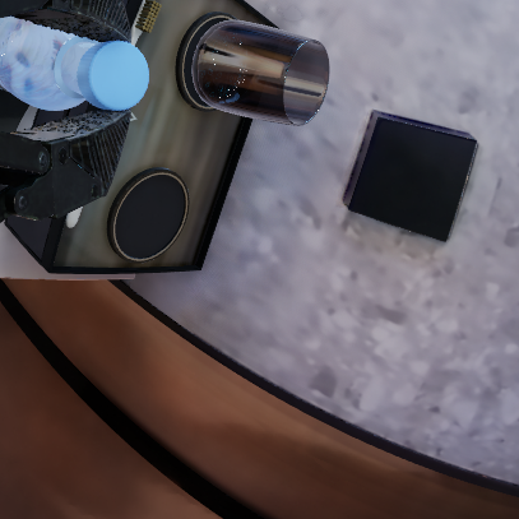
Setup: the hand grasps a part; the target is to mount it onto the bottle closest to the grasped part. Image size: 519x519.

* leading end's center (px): [107, 75]
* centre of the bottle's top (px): [93, 71]
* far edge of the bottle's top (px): [113, 78]
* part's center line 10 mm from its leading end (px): [116, 75]
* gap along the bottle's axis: 12.9 mm
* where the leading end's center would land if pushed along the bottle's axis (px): [92, 70]

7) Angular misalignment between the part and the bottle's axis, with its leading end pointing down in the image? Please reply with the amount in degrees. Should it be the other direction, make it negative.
8

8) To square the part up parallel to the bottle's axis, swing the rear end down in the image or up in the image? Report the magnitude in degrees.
down, 8 deg

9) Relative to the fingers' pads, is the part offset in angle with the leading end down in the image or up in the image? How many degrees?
0 deg

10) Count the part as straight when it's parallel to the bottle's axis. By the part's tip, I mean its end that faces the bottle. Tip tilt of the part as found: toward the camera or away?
As found, the tip is tilted 11° away from the camera.

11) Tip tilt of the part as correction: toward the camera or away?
As correction, the tip should be tilted 11° toward the camera.
